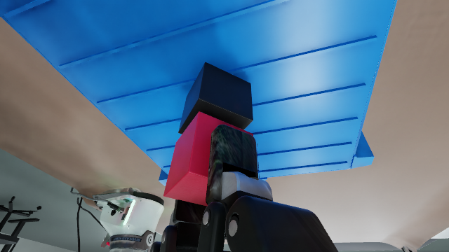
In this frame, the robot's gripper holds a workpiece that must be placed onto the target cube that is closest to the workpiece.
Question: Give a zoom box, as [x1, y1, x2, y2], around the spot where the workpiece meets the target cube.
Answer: [150, 40, 290, 180]
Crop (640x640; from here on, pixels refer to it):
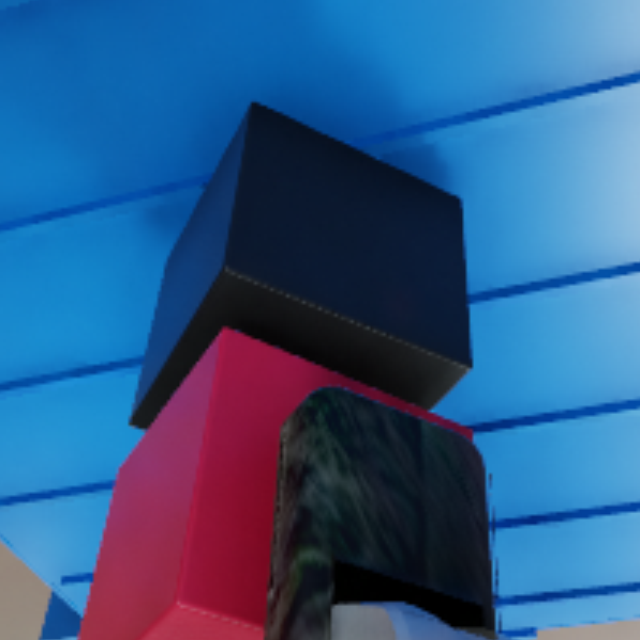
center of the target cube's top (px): [292, 399]
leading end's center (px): [288, 448]
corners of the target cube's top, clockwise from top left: [222, 266], [476, 368], [346, 500], [125, 427]
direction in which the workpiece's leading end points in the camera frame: [0.05, -0.78, 0.63]
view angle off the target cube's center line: 50°
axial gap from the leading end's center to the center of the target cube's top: 6.6 mm
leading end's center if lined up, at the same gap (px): [289, 437]
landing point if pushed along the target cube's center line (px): [292, 411]
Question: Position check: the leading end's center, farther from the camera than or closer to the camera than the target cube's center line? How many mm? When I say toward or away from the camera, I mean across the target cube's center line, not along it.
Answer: 2.5 mm farther
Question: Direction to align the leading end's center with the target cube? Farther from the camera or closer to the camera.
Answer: closer
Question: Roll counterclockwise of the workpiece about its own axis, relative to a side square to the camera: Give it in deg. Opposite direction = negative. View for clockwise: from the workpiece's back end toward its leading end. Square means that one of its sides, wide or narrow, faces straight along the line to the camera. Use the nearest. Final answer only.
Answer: -24
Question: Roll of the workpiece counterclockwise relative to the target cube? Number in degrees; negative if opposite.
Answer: -2
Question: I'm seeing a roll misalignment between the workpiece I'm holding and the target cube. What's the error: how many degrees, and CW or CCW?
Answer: 2° CW
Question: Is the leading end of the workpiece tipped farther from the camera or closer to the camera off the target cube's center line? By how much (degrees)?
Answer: 2° closer
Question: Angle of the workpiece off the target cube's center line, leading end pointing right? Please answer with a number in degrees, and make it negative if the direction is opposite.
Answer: 1
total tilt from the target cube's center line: 2°
